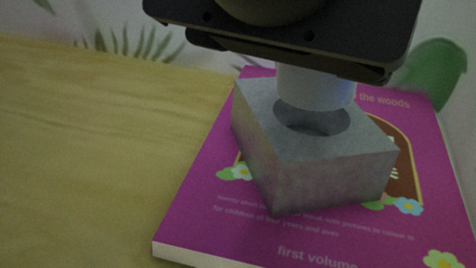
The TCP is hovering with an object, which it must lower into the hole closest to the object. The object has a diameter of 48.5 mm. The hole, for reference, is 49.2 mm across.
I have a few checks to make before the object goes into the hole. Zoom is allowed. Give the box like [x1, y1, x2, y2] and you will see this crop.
[250, 40, 410, 200]
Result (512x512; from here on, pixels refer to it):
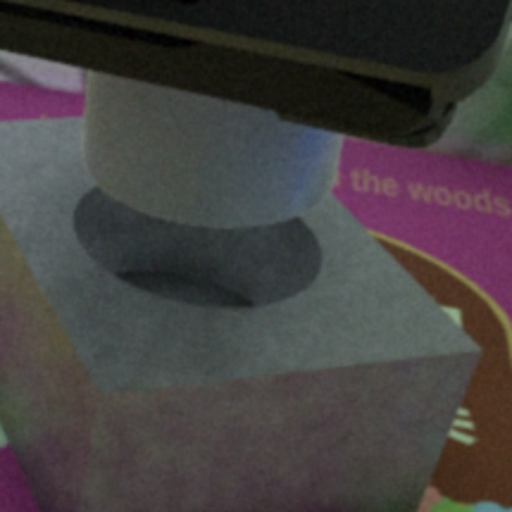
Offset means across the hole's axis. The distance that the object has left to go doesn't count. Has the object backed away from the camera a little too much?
Yes
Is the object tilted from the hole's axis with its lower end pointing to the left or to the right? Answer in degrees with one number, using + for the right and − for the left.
4.2
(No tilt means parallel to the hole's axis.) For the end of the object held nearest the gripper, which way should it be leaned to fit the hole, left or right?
right
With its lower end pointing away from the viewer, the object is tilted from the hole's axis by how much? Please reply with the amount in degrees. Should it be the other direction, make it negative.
1.3
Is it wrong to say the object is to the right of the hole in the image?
Yes
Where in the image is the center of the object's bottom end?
(206, 164)
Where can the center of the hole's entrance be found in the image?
(196, 234)
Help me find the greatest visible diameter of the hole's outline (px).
253 px
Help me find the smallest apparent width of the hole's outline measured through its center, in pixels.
128 px
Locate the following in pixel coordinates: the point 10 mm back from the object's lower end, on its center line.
(212, 118)
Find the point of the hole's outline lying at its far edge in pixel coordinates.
(209, 176)
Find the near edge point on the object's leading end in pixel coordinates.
(191, 229)
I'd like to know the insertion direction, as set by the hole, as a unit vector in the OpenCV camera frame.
[-0.09, 0.81, 0.58]
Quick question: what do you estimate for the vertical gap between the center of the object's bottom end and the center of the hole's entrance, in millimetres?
13.9 mm
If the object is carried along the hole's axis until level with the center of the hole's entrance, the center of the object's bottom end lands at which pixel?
(192, 225)
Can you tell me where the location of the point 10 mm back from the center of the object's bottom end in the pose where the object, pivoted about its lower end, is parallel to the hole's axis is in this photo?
(216, 118)
